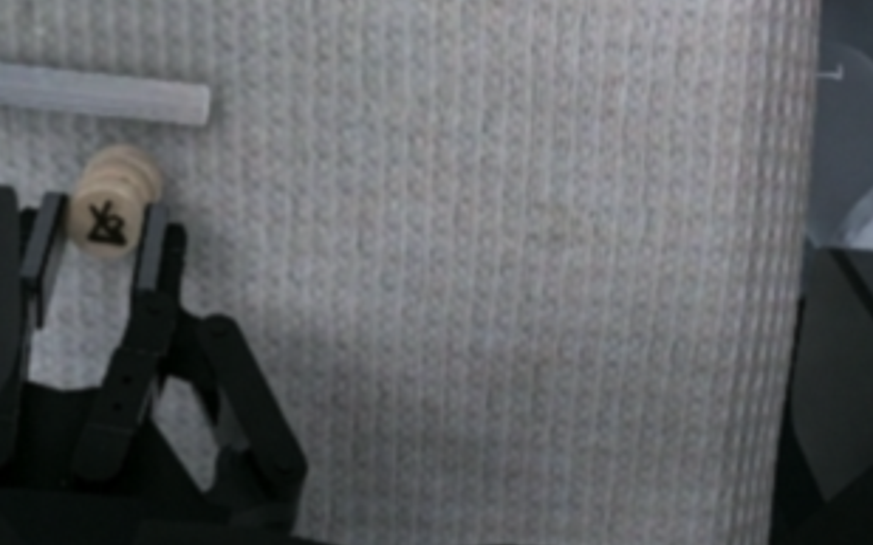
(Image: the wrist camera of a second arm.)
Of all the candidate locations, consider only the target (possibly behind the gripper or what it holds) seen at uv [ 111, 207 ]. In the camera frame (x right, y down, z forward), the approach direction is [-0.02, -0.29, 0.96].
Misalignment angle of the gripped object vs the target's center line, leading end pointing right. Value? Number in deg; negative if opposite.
-5
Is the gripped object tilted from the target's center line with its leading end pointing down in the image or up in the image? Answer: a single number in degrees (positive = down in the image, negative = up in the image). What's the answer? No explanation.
-1
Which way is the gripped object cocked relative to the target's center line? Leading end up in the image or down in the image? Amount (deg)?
up, 1 degree
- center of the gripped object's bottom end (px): (109, 210)
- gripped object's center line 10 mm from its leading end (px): (104, 223)
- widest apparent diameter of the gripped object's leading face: 78 px
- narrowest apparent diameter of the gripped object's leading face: 70 px
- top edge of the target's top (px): (108, 171)
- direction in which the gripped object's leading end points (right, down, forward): [-0.11, -0.31, 0.94]
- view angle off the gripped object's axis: 24 degrees
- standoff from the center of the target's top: 2.3 mm
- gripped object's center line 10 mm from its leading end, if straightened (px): (101, 222)
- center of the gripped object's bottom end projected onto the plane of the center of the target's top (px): (111, 207)
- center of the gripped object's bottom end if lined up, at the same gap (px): (109, 209)
